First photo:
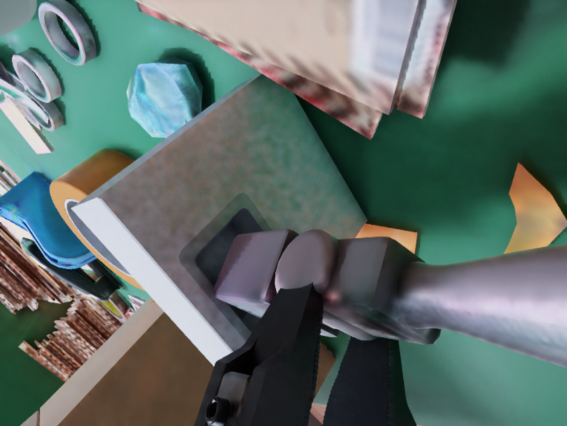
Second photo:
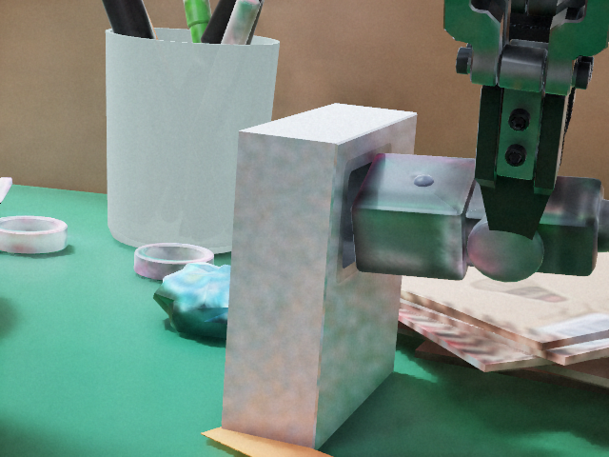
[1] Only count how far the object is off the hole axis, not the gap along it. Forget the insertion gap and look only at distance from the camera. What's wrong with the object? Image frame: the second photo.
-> Too close to the camera.

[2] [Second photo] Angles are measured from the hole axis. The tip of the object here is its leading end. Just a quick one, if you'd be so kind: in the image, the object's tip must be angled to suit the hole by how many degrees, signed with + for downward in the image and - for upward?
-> -4°

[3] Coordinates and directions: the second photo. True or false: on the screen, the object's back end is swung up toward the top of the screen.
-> True

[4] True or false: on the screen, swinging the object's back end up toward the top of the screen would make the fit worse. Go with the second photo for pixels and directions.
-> True

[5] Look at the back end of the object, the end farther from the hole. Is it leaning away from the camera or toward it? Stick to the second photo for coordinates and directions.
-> Away

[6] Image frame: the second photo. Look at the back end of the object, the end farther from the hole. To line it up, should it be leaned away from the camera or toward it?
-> Toward it
